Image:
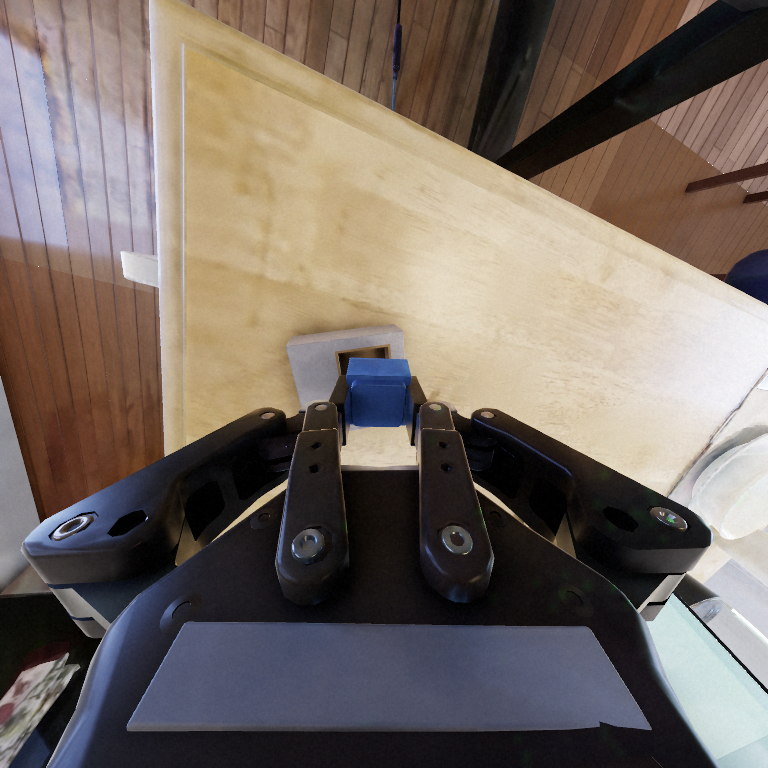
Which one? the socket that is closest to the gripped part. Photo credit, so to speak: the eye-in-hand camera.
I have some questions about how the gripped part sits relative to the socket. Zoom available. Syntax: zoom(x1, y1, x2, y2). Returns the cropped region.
zoom(320, 320, 450, 450)
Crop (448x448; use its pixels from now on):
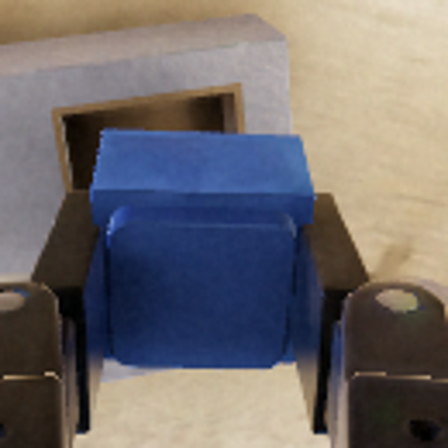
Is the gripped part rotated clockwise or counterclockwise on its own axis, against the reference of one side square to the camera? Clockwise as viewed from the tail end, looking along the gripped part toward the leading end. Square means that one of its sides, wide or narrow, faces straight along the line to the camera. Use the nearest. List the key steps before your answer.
Across its leading end, its midline runs from (105, 213) to (292, 218)
Square to the camera, that would run from (105, 216) to (293, 215)
So it's rolled about 2° clockwise
So: Clockwise
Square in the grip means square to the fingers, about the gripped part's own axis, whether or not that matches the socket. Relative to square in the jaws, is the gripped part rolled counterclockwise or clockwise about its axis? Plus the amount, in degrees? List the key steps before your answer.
Across its leading end, its midline runs from (105, 213) to (292, 218)
Square in the fingers, that would run from (105, 215) to (292, 216)
So it's rolled about 2° clockwise
So: 2° clockwise
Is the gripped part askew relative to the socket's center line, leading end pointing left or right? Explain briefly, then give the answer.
Leading end at (199, 216)
20 mm back along its center line: (200, 286)
If it were straight, that would be at (223, 268)
The difference has a component of 28.4 px left
At about 6.72 px/mm, that's 28.4 / 6.72 = 4.2 mm
Its tail end leans asin(4.2 / 20) = 12° that way, so its leading end points right
So: Right
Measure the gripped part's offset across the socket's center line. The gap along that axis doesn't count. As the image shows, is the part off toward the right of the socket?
Yes
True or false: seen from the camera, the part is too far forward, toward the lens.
True
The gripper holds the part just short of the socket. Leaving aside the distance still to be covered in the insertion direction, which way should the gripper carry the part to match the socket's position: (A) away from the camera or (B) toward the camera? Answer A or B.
A
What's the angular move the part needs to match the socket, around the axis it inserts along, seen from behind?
7 degrees counterclockwise
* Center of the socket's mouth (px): (158, 184)
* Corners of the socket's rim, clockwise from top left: (60, 115), (234, 91), (247, 246), (86, 273)
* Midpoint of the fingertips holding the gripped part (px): (199, 245)
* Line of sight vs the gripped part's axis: 32°
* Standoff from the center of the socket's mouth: 25.4 mm
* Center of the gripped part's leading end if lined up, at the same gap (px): (178, 237)
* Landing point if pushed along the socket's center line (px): (177, 166)
